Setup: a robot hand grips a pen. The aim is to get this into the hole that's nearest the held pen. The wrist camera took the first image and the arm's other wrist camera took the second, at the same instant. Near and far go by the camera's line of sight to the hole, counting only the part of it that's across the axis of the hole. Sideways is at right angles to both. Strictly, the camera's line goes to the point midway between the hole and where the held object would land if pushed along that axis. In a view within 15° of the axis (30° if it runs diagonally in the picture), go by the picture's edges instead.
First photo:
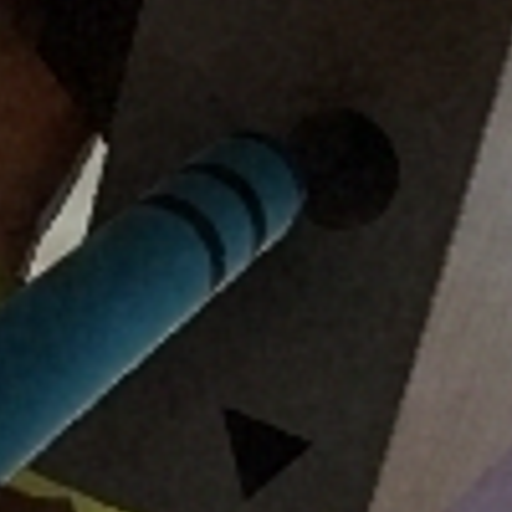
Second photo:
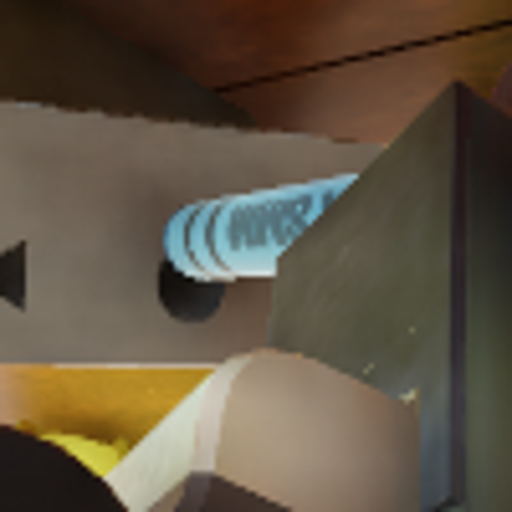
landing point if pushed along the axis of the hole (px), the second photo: (178, 242)
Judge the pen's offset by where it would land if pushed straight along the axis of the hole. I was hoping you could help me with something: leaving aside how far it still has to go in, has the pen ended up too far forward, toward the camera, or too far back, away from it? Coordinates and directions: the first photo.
back
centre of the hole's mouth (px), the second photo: (191, 283)
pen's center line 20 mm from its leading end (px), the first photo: (123, 290)
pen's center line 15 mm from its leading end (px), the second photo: (249, 235)
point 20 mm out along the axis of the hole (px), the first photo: (226, 221)
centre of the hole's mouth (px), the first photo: (338, 169)
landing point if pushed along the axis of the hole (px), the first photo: (275, 172)
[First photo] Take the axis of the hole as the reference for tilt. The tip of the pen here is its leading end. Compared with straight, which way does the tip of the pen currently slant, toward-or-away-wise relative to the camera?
Toward the camera
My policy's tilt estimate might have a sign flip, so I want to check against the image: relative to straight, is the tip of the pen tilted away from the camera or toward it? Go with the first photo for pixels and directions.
The tip is tilted toward the camera.
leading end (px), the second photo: (195, 241)
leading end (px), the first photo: (256, 180)
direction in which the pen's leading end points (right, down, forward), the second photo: [-0.50, 0.17, 0.85]
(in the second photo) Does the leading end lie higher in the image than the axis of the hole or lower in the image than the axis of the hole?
higher
